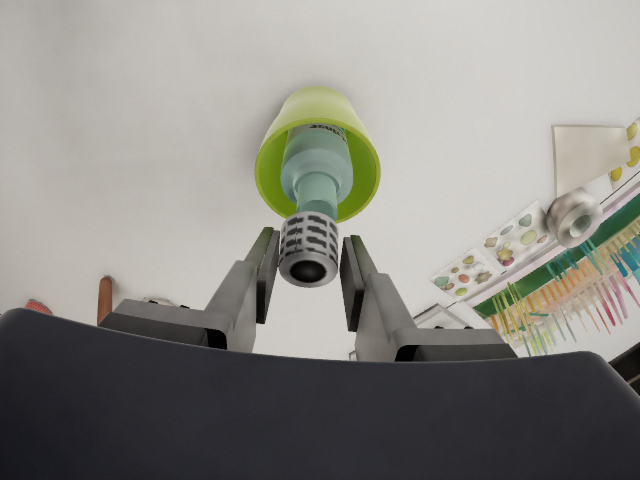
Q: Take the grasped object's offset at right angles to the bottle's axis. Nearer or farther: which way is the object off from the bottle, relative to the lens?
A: Farther
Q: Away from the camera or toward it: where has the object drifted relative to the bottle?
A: Away from it
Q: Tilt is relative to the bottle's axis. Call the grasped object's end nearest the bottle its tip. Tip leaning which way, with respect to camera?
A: Toward the camera.
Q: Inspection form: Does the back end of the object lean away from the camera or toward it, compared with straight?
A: The back end leans 5° away from the camera.
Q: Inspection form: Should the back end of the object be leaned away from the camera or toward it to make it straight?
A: The back end should be leaned 5° toward the camera.
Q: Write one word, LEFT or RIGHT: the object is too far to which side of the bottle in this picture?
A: LEFT
